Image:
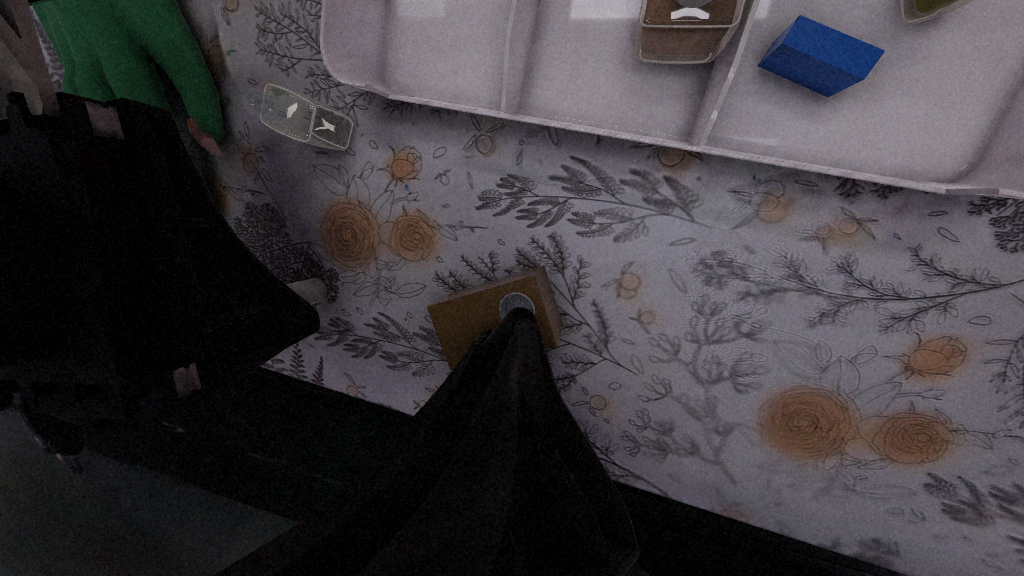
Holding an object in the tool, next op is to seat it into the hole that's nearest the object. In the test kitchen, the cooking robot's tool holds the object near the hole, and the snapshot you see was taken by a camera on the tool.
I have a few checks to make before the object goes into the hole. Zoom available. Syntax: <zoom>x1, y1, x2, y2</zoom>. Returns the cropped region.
<zoom>460, 280, 590, 410</zoom>
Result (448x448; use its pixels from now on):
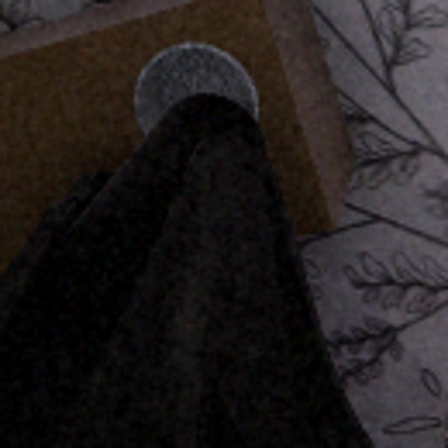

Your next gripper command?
Tilt the object's rear end 3° right and 6° up in the image, pivoting on its leading end. Move the object 2.4 mm left and 5.2 mm up in the image. Then push it straight in.
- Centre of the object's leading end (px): (211, 145)
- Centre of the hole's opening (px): (195, 105)
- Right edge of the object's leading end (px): (266, 151)
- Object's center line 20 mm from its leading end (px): (164, 213)
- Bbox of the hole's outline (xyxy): [139, 48, 253, 161]
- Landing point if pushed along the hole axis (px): (212, 143)
